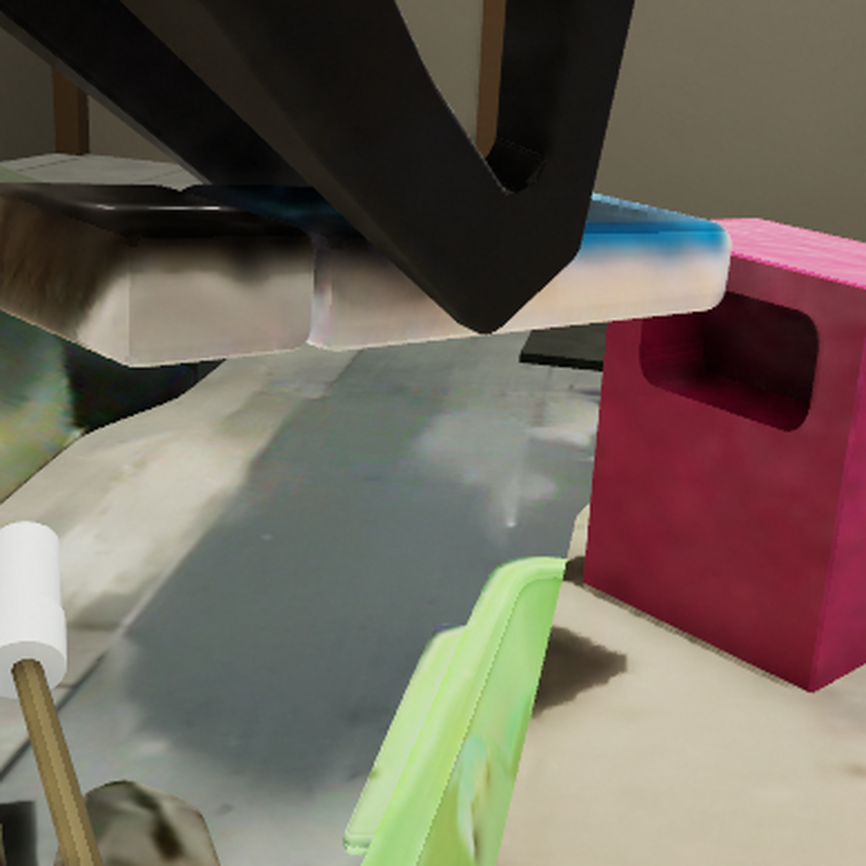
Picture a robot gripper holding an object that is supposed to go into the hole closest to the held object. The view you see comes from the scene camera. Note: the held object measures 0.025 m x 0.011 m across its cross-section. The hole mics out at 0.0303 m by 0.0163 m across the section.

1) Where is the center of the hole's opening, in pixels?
(723, 350)

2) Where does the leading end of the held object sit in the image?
(658, 249)

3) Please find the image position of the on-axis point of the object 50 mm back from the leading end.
(332, 262)

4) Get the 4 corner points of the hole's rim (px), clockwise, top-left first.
(647, 269), (823, 317), (805, 438), (636, 380)

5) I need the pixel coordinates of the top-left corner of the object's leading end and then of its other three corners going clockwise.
(591, 192), (741, 227), (729, 310), (582, 269)

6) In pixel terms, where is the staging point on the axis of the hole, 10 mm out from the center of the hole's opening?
(675, 358)

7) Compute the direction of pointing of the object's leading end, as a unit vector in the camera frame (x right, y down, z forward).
[0.56, -0.15, 0.82]

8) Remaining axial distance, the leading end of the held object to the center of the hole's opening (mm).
11 mm

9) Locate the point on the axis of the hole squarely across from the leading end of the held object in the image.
(668, 359)

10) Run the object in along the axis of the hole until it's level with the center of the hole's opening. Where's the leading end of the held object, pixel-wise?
(714, 246)

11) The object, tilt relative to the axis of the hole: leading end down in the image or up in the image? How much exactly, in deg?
Down, 1 degree

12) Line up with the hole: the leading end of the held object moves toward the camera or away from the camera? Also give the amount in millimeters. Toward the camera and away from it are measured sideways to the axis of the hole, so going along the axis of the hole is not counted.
0 mm

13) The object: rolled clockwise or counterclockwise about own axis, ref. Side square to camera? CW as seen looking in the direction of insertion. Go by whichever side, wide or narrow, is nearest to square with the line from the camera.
Clockwise

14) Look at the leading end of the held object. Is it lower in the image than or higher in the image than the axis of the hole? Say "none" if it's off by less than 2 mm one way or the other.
Higher

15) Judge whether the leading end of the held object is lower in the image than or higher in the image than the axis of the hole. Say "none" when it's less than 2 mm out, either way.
Higher

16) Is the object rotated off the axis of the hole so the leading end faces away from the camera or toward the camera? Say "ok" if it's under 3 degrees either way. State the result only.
Away

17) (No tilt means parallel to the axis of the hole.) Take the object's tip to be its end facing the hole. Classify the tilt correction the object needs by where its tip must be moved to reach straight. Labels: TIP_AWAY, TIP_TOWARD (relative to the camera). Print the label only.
TIP_TOWARD

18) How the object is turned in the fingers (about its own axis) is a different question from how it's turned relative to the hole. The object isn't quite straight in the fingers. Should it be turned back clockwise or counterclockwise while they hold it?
It should be turned back clockwise, 8 degrees.

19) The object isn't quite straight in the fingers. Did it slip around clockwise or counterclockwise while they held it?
It slipped around counterclockwise, 8 degrees.
